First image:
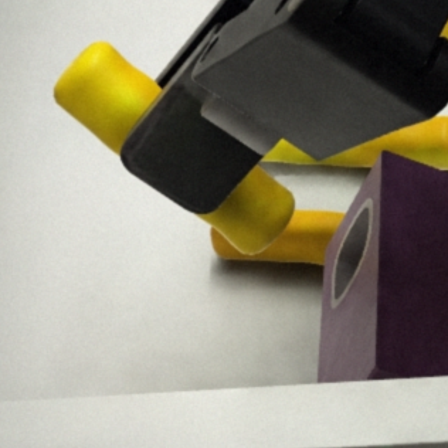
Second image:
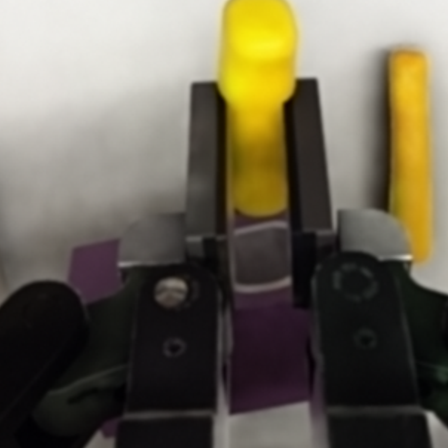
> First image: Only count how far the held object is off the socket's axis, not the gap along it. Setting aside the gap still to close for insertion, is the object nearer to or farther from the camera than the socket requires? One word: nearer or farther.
farther

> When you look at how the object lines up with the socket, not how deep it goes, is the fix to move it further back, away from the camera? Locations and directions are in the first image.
No

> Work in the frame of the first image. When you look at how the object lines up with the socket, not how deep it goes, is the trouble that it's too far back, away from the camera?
Yes

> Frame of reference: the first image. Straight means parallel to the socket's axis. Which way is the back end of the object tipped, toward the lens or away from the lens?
Toward the lens

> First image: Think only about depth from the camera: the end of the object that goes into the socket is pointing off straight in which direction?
Away from the camera

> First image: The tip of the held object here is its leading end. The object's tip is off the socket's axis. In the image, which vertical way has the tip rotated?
Down
